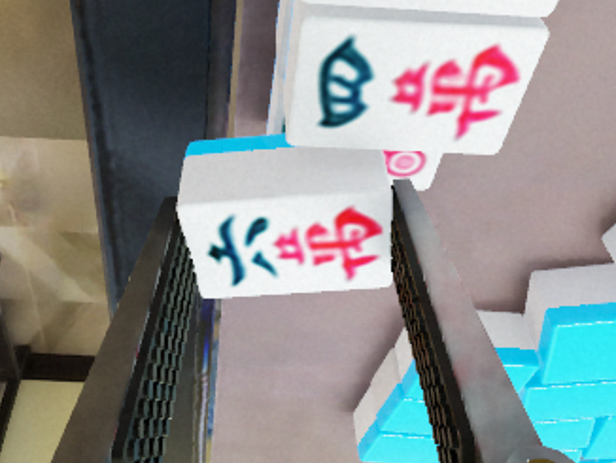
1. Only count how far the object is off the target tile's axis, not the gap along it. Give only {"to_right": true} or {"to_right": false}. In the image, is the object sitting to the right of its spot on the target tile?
{"to_right": false}
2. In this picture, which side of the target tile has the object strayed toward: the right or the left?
It has strayed toward the left.
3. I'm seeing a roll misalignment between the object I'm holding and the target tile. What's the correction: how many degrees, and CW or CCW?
12° CW
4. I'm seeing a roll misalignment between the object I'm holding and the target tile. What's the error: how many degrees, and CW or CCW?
12° CCW
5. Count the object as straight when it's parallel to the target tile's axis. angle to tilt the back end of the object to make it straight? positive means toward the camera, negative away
-4°
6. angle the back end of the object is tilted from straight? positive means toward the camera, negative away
+4°
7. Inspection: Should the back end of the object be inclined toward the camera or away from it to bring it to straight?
The back end should be inclined 4° away from the camera.
